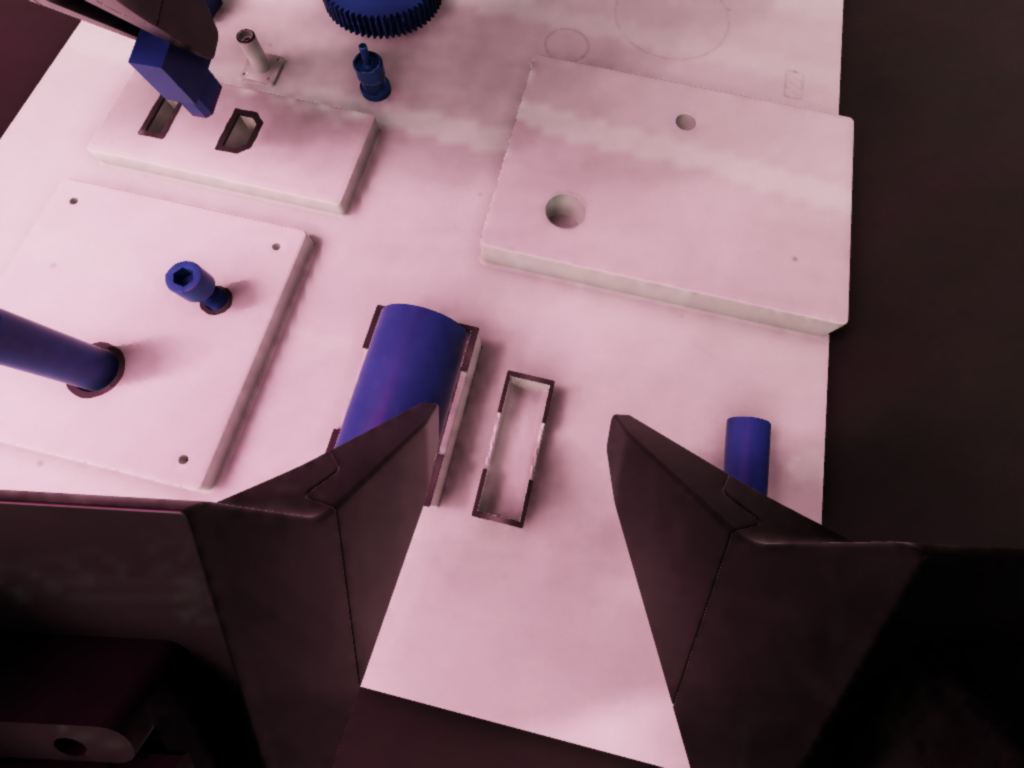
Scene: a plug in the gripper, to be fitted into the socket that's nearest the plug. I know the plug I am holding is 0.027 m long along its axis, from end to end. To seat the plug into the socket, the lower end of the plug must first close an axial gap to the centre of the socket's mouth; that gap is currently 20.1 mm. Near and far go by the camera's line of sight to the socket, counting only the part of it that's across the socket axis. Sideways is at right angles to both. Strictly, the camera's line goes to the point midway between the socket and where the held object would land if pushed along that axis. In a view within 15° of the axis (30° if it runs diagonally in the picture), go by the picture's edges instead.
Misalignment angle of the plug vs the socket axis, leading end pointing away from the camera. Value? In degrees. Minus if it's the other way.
4
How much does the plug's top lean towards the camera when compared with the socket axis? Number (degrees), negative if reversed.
4
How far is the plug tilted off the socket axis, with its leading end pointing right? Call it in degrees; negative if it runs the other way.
6
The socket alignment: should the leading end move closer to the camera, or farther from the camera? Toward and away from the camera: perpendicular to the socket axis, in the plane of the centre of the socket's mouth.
farther
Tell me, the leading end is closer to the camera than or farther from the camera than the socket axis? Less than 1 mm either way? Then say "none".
closer
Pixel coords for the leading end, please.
(208, 99)
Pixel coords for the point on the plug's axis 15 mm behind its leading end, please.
(179, 67)
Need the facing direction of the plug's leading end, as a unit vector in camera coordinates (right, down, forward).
[0.02, 0.15, 0.99]
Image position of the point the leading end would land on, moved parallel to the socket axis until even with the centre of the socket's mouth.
(237, 139)
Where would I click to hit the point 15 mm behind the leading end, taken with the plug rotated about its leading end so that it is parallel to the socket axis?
(182, 62)
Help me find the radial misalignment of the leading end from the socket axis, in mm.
4
